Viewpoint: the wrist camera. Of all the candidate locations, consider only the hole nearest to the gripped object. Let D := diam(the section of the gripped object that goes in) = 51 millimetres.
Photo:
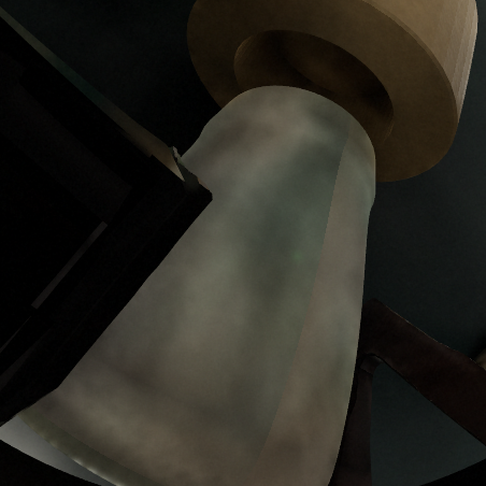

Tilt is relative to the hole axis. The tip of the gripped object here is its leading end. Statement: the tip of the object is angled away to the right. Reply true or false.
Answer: false

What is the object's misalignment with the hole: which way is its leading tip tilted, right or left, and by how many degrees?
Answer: Left, 4 degrees

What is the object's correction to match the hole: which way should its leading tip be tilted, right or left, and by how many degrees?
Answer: Right, 4 degrees

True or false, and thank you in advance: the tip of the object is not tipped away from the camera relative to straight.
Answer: False

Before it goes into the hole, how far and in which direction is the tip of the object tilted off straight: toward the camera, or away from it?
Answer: 15° away from the camera

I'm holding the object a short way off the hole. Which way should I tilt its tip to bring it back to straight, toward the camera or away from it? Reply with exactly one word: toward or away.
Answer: toward

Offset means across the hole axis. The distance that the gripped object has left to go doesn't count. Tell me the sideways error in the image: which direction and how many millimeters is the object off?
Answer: Right, 3.6 mm

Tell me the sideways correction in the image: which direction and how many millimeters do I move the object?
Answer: Left, 3.6 mm
